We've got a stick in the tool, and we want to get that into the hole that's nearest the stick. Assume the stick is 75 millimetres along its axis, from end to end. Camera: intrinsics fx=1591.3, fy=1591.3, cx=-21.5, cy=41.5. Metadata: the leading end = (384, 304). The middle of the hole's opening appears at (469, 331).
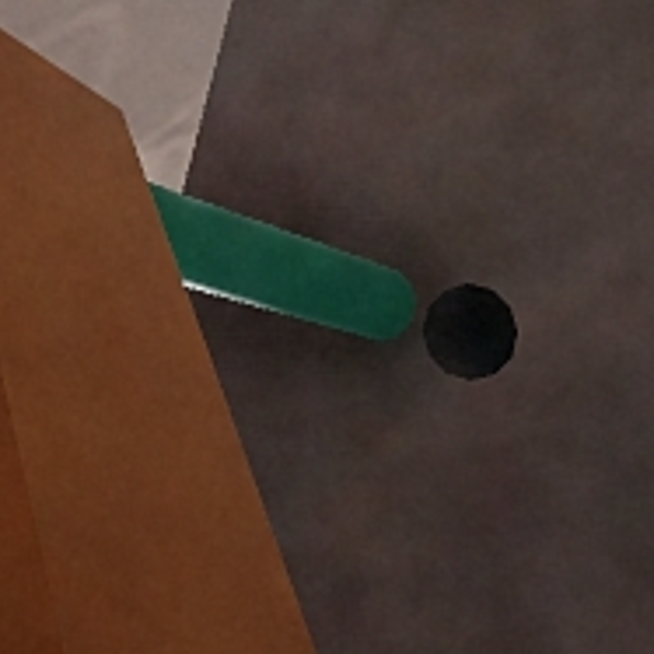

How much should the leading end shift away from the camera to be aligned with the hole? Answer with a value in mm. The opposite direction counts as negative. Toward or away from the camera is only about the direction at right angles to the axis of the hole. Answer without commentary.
-6

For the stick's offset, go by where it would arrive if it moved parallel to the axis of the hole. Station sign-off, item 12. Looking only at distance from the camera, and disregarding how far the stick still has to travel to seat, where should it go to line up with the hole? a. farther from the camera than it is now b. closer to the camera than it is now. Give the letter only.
b

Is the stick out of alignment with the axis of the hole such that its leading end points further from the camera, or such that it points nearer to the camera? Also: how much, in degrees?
nearer, 5.5°

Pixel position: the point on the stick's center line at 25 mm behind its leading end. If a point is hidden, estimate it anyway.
(181, 239)

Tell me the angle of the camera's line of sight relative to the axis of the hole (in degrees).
19.5°

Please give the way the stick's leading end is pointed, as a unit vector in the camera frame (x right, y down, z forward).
[0.65, 0.27, 0.71]

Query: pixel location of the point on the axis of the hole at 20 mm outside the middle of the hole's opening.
(348, 301)

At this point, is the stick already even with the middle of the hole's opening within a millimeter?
yes

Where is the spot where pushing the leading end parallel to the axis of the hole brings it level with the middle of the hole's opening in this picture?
(387, 305)

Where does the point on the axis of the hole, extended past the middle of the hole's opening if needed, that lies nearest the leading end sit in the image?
(466, 331)
